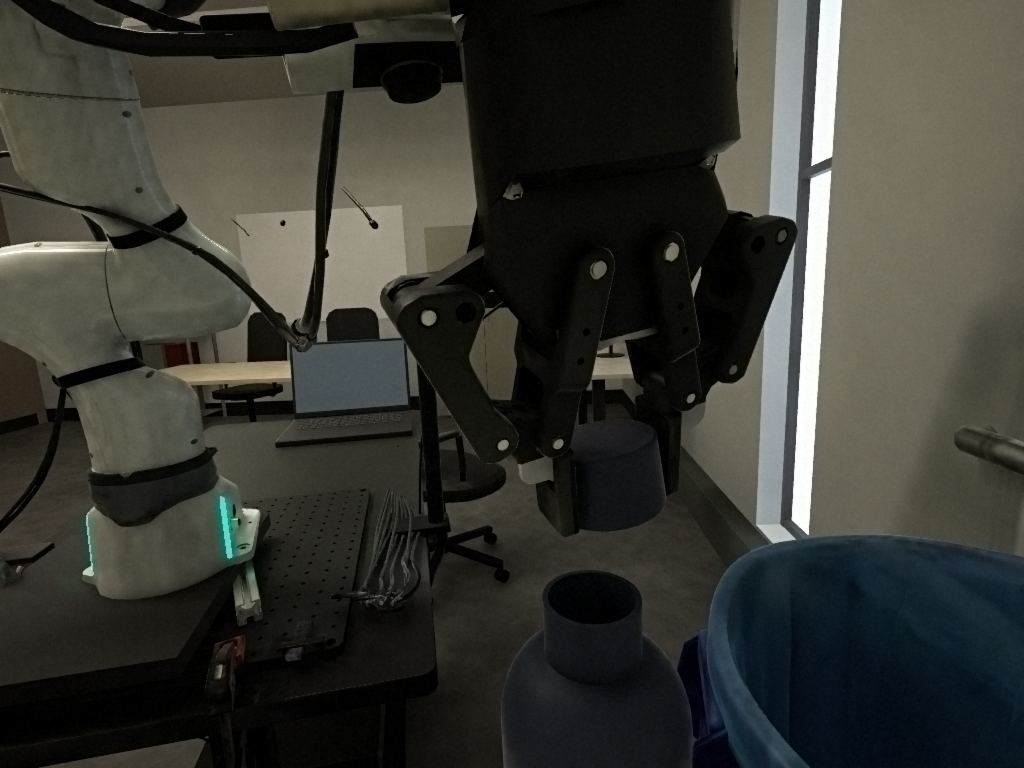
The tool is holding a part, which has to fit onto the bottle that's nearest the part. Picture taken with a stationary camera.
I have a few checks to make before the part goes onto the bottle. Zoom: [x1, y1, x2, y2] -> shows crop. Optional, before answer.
[480, 360, 820, 700]
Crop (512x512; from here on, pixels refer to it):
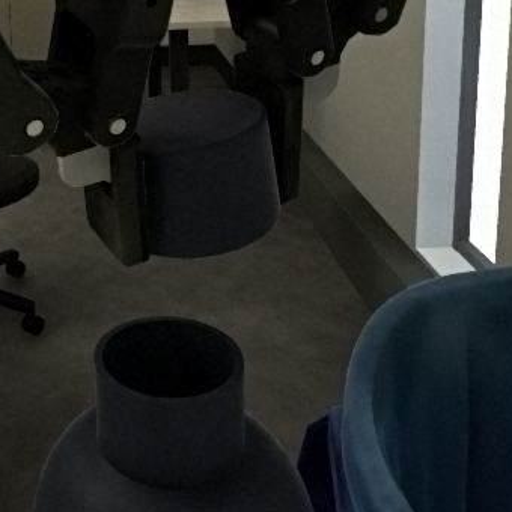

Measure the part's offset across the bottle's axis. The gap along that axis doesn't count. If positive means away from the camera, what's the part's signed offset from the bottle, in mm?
+20.7 mm

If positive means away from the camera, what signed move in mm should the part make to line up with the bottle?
-20.7 mm

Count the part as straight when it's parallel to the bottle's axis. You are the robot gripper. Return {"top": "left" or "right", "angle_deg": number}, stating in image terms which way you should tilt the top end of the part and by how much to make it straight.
{"top": "right", "angle_deg": 8.6}

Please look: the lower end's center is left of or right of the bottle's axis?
right

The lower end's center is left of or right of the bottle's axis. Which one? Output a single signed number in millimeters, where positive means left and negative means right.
-8.2

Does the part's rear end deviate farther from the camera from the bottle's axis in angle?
no

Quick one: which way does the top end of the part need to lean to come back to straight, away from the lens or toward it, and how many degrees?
Away from the lens, 4.7°

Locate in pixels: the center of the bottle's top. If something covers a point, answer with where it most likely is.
[167, 355]

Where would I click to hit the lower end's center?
[198, 216]

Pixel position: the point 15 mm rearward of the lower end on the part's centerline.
[189, 164]

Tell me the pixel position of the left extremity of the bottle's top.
[93, 351]

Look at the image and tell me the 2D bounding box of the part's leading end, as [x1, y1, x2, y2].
[119, 180, 281, 260]

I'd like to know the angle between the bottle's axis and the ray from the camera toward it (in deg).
57.1

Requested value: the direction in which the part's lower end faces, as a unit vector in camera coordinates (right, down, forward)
[0.21, 0.95, 0.23]

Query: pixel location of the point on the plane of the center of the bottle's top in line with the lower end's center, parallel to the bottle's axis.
[199, 312]

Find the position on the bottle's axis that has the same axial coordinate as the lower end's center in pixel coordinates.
[165, 251]
